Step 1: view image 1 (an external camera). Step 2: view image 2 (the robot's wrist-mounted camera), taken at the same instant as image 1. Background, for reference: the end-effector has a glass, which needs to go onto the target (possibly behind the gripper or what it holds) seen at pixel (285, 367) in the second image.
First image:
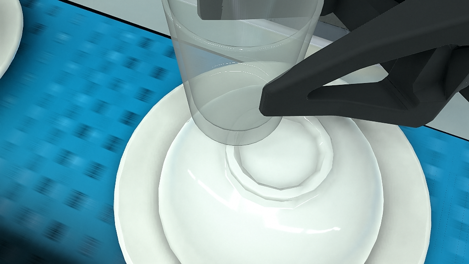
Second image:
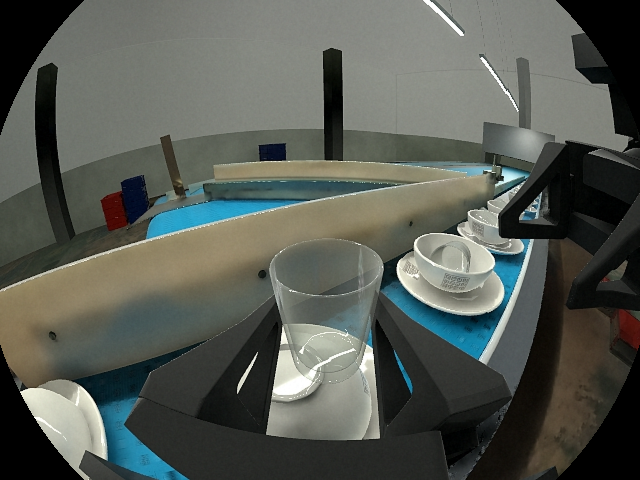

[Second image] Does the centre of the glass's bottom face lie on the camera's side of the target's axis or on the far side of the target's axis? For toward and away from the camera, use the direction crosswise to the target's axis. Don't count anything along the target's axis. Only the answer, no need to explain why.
Far side
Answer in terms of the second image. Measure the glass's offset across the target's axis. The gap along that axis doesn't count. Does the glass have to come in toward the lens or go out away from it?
in
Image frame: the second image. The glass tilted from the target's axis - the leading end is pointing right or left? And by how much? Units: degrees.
Right, 1 deg
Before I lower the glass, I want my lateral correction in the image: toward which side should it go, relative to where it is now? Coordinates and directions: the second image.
The left.
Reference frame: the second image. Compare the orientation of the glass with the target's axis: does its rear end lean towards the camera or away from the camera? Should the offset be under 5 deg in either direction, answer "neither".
neither
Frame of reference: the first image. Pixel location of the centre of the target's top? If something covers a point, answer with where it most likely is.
(279, 146)
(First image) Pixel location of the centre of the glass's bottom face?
(236, 106)
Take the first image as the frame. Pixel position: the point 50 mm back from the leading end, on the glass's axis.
(240, 25)
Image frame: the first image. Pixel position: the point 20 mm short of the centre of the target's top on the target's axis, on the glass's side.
(285, 122)
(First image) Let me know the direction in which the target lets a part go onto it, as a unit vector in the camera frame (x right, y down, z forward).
[-0.02, 0.50, 0.87]
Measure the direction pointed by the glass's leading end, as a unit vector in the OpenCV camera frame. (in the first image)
[-0.02, 0.48, 0.87]
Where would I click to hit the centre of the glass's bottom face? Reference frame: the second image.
(327, 357)
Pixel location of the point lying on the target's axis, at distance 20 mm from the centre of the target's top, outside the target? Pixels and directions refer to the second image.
(281, 347)
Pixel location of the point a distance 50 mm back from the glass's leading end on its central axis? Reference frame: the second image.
(327, 292)
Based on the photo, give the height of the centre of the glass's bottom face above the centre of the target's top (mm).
2.7 mm
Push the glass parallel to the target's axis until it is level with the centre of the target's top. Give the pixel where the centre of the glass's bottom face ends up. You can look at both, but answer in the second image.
(327, 360)
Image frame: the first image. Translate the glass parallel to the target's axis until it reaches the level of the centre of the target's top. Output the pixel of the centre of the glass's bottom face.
(236, 110)
